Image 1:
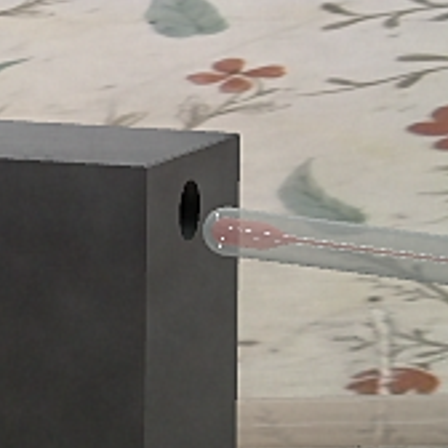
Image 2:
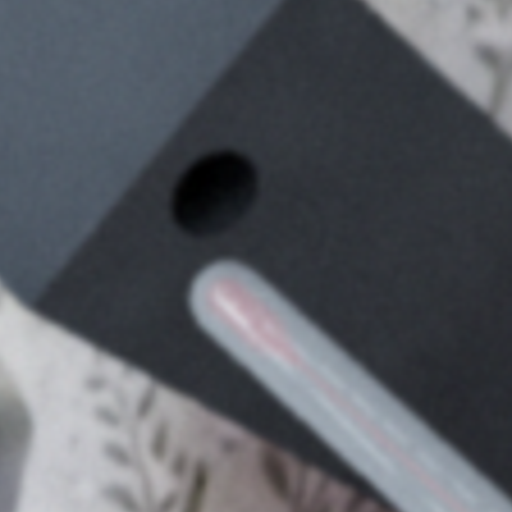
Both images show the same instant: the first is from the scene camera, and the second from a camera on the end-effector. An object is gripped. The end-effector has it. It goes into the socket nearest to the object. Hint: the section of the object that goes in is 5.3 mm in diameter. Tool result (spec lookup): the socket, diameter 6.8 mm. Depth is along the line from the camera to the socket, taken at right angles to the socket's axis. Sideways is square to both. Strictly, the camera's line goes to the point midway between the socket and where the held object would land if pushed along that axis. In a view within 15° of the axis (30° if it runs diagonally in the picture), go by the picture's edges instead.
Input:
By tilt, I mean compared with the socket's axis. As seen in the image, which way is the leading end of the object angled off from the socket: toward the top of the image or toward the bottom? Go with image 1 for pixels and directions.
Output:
top
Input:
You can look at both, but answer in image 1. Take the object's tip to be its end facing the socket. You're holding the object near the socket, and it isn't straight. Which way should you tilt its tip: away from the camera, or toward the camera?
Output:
away
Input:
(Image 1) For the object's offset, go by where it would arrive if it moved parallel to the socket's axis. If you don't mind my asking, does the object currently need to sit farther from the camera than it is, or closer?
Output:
farther
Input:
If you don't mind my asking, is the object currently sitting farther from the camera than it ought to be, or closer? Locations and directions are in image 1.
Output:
closer
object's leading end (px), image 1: (204, 228)
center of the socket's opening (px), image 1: (189, 210)
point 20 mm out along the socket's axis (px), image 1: (363, 221)
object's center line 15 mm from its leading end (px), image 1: (335, 245)
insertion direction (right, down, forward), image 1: [-0.93, -0.05, 0.36]
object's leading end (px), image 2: (207, 280)
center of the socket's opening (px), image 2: (215, 194)
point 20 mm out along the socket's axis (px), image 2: (377, 350)
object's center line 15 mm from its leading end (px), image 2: (339, 399)
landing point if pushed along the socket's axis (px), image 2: (181, 254)
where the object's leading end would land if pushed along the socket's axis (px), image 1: (174, 226)
